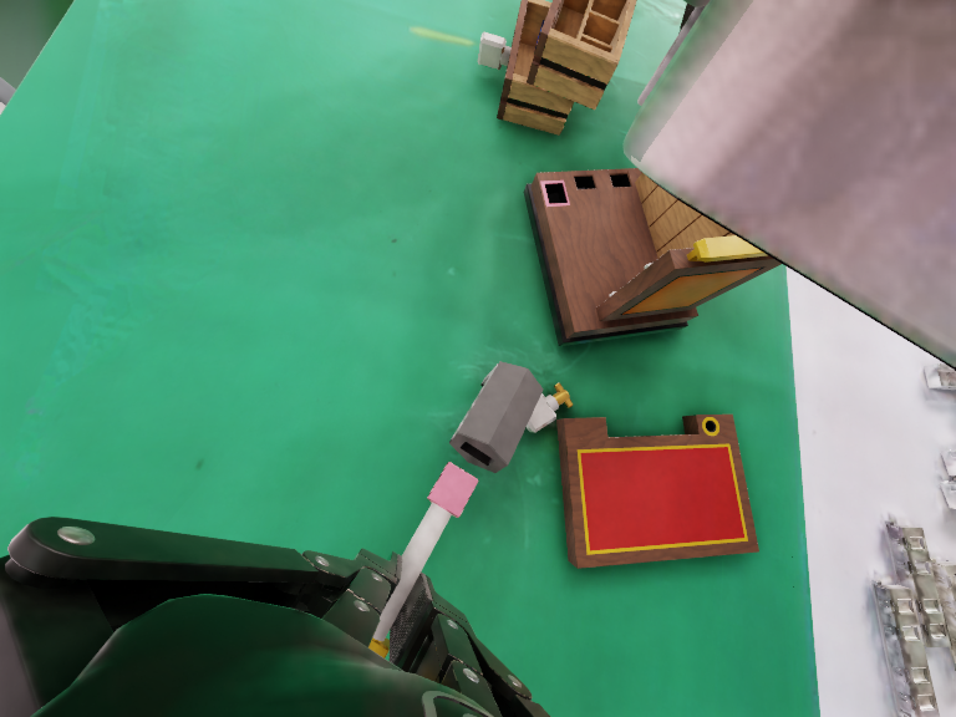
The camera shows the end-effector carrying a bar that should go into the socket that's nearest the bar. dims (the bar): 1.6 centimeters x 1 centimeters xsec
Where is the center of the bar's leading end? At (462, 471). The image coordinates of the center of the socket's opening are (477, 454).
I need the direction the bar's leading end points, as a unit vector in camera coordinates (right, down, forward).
[0.48, -0.76, 0.43]
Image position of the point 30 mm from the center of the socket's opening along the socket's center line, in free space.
(445, 512)
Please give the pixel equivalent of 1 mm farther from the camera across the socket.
0.8
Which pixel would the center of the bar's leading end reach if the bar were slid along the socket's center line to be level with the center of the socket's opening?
(473, 451)
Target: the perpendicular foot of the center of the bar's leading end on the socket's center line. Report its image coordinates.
(466, 474)
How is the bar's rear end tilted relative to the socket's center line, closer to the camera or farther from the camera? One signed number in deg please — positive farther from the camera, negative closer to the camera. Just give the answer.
+9.9
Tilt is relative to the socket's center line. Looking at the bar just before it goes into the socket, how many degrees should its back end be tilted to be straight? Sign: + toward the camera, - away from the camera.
+9.9°
